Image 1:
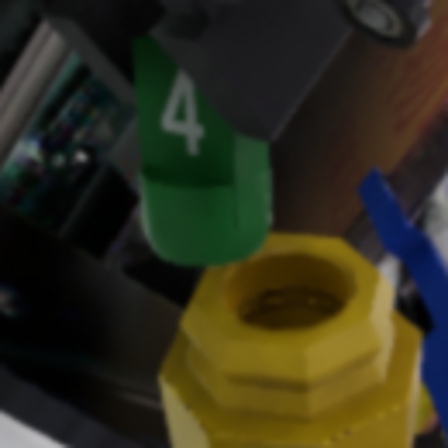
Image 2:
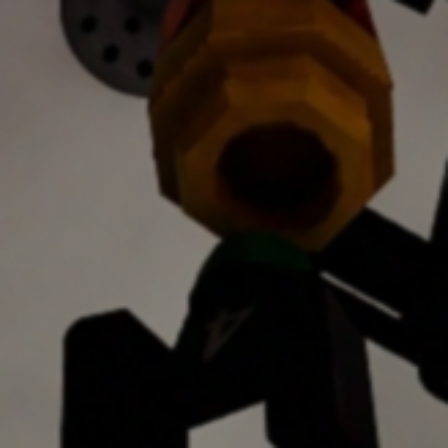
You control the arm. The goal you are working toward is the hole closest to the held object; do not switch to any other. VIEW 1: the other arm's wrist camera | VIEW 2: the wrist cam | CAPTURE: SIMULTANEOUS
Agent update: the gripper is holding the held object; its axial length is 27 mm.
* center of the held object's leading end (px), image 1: (209, 244)
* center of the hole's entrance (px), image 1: (287, 285)
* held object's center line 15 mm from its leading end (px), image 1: (202, 133)
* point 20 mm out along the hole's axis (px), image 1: (278, 159)
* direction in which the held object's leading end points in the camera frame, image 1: [0.04, 0.90, 0.44]
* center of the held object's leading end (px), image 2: (261, 277)
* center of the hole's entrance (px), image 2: (275, 181)
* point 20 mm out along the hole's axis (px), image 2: (278, 260)
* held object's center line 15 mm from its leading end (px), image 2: (244, 333)
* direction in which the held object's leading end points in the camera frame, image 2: [0.11, -0.33, 0.94]
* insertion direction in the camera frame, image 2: [-0.04, -0.44, 0.90]
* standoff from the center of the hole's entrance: 9.4 mm
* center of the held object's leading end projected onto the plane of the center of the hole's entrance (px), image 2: (261, 240)
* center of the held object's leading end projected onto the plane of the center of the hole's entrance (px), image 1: (216, 300)
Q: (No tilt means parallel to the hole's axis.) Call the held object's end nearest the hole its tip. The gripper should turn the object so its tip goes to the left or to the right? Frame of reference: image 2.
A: So the tip goes to the left.
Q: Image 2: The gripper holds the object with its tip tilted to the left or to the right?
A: The tip is tilted to the right.
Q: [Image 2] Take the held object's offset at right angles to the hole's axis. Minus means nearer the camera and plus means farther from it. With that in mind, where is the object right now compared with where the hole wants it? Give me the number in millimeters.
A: +9.7 mm
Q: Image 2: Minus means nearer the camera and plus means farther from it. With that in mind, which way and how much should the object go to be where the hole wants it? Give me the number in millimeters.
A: -9.7 mm
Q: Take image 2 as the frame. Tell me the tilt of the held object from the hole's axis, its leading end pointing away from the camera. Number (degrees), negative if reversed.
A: 7
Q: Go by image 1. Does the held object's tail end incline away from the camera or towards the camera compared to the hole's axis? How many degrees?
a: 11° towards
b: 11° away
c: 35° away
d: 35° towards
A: b
